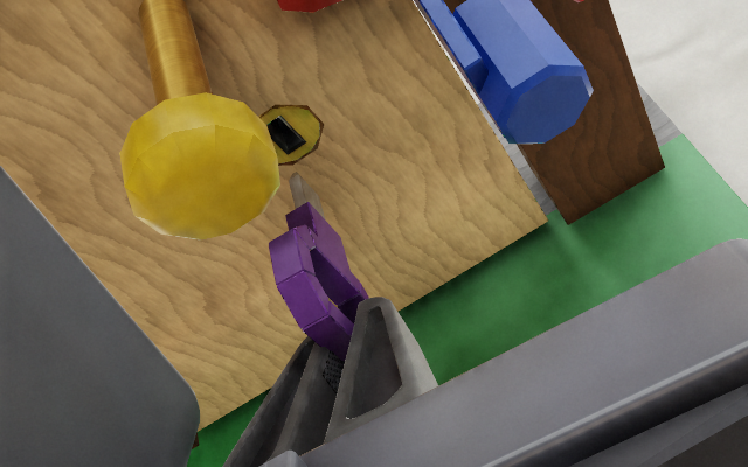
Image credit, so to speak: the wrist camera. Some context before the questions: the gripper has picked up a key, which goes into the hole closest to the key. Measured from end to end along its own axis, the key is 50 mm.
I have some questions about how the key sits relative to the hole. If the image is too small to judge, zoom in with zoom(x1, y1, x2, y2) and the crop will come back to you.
zoom(190, 90, 410, 310)
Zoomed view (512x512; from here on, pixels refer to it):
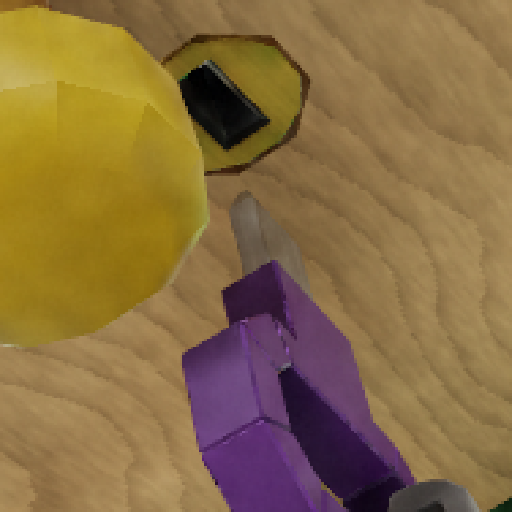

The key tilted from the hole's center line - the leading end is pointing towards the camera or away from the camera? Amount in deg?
Away, 6 degrees

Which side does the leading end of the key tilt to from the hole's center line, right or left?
Right

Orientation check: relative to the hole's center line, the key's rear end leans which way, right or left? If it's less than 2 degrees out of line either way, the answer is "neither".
Left

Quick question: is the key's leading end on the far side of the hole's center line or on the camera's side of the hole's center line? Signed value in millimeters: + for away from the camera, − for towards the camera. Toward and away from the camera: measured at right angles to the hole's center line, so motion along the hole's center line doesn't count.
0

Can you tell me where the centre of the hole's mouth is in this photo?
[217, 106]

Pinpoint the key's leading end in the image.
[260, 214]

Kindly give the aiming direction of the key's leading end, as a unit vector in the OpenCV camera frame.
[-0.23, -0.68, 0.70]

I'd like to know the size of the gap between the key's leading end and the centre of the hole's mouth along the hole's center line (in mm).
17 mm

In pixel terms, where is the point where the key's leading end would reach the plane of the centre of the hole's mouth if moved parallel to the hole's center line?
[219, 104]
